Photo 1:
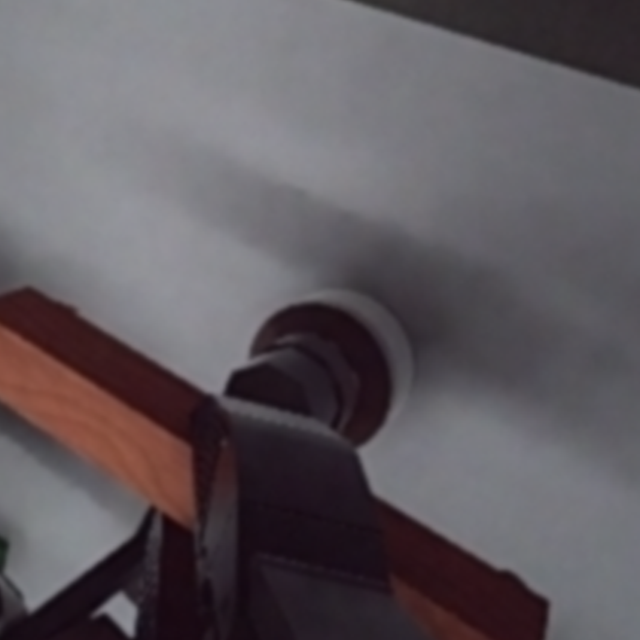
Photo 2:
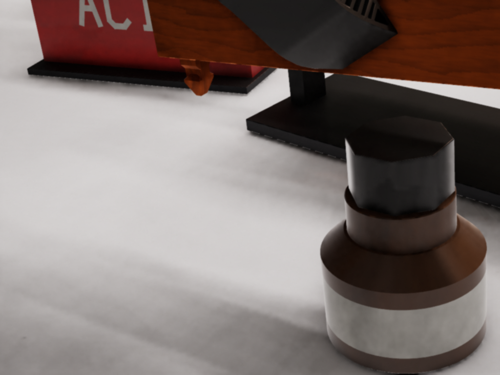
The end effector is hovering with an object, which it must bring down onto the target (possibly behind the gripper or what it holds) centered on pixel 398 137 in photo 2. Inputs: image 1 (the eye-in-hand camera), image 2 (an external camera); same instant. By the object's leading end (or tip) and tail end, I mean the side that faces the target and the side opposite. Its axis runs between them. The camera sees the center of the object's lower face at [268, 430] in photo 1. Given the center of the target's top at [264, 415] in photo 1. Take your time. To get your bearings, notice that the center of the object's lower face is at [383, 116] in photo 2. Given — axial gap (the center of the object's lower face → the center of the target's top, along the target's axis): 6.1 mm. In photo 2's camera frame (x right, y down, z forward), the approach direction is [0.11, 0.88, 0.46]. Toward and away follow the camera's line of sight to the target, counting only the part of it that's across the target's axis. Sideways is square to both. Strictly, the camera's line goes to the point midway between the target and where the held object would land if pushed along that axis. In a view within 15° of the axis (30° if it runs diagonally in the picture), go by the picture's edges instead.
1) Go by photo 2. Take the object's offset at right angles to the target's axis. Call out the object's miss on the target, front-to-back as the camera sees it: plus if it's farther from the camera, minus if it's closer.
+2.1 mm

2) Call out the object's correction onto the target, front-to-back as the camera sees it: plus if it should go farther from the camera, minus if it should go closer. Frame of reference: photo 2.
-2.1 mm

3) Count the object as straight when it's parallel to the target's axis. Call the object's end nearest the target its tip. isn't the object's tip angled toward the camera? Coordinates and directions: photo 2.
yes

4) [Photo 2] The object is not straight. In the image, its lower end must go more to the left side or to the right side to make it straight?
left

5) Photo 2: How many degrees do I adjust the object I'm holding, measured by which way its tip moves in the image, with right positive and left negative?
-2°
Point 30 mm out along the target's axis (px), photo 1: [212, 451]
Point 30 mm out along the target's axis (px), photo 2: [394, 42]
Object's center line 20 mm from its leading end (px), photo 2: [377, 52]
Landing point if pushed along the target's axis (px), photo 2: [384, 135]
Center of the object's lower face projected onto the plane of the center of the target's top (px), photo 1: [277, 423]

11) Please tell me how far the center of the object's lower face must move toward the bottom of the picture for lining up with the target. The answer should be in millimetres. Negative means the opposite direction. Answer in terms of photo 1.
-3.9

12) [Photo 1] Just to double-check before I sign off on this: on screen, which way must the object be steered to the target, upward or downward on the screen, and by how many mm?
Upward, 3.9 mm
